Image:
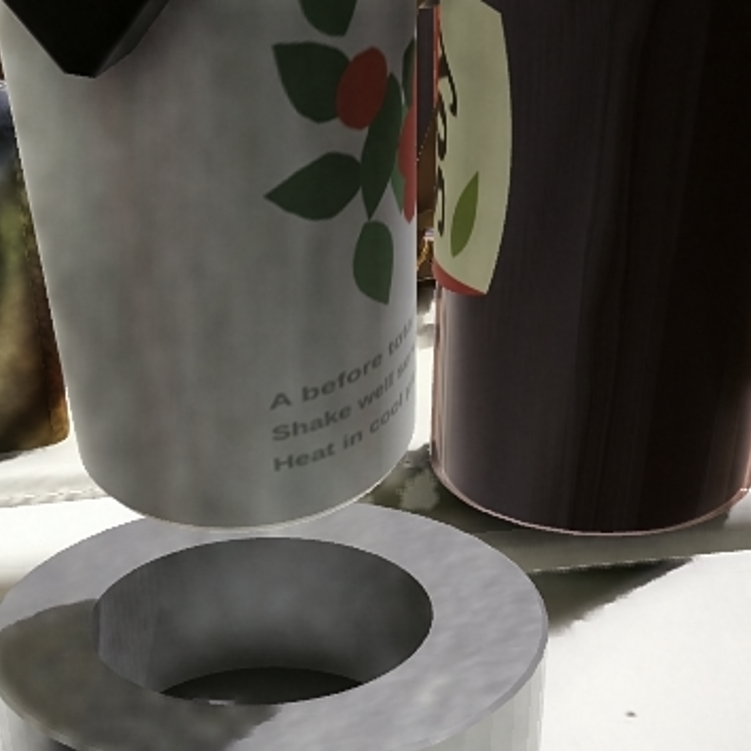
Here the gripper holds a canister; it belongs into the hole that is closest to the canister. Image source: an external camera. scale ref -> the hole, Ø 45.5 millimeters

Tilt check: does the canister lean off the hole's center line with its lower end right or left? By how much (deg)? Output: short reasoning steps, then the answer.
Lower end at (245, 436)
30 mm back along its center line: (225, 211)
If it were straight, that would be at (233, 190)
The difference has a component of 8.1 px left
At about 8.99 px/mm, that's 8.1 / 8.99 = 0.9 mm
Its top leans asin(0.9 / 30) = 2° that way, so its lower end points right
Answer: 2° right
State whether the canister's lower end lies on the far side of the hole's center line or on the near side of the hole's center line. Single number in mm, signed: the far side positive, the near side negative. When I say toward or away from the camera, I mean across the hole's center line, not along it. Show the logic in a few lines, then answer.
Lower end at (245, 436), hole at (257, 613)
Gap along the axis ≈ 25.1 mm
Pushed straight in, it lands at (254, 613)
Its miss has a component of 0.2 px to the far side
Scale that way ≈ 3.64 px/mm
Offset = 0.2 / 3.64 = 0.1 mm
Answer: 0.1
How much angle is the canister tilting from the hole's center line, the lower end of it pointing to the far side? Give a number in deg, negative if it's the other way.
13
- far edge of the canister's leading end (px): (240, 350)
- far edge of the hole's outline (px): (253, 537)
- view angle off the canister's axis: 55°
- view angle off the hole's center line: 61°
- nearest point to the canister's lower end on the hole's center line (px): (249, 436)
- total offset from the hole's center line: 0.5 mm
